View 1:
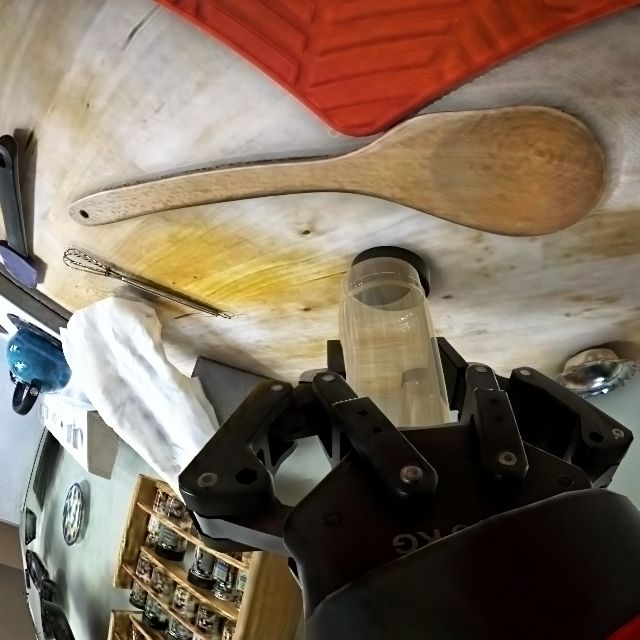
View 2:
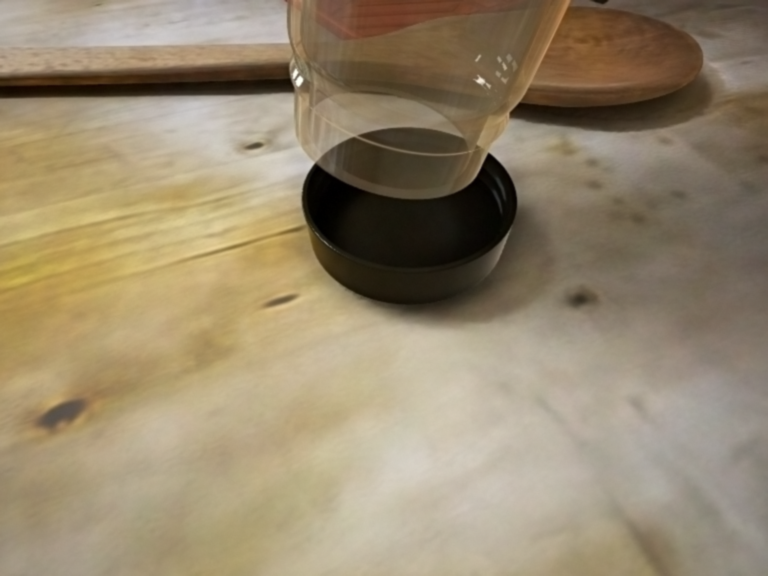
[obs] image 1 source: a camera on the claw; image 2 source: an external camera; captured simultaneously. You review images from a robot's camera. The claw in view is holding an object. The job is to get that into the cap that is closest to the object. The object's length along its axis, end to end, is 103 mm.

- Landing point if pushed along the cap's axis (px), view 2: [390, 157]
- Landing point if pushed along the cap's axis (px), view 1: [380, 276]
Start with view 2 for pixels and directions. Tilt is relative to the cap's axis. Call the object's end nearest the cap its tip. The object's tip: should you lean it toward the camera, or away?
away
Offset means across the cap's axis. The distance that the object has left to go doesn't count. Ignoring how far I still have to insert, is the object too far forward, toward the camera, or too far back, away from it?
It's too far back.
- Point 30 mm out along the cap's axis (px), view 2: [416, 48]
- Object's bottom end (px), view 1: [379, 284]
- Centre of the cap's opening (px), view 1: [388, 288]
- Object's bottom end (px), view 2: [390, 135]
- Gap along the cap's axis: 6 mm
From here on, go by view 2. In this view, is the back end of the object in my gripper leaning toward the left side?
No
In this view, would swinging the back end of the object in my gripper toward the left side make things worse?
No
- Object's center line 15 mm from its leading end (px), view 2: [406, 70]
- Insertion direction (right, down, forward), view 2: [0.01, 0.58, 0.81]
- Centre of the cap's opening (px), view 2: [408, 188]
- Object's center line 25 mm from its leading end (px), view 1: [385, 322]
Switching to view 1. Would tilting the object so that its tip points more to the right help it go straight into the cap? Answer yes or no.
yes
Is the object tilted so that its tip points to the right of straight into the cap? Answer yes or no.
no
